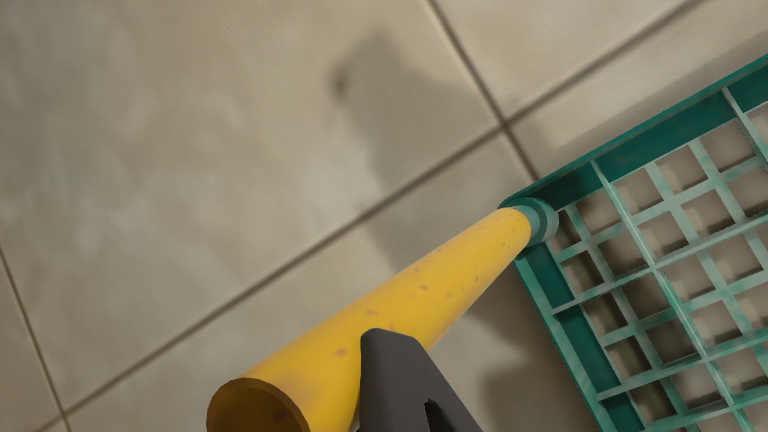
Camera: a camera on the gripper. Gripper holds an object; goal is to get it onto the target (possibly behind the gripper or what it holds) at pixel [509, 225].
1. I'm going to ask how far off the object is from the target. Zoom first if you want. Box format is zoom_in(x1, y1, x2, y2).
zoom_in(460, 190, 560, 290)
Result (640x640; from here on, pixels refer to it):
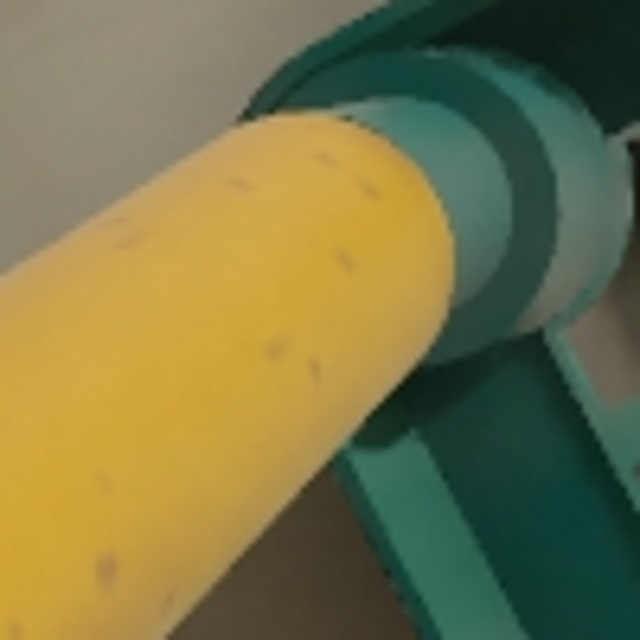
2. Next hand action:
Tilt the object's rear end 7° toward the top of the picture and 2° further from the camera, pivoting on its leading end. Shift the object 2 mm toward the top of the picture and 1 mm further from the camera. Then slide it straight on.
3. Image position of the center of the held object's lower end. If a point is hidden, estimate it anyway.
[303, 260]
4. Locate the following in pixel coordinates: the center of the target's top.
[316, 227]
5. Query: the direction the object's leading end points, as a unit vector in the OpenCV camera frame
[0.40, -0.15, 0.91]
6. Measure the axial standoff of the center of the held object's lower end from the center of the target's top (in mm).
9 mm
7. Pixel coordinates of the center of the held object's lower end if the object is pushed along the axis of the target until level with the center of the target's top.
[341, 251]
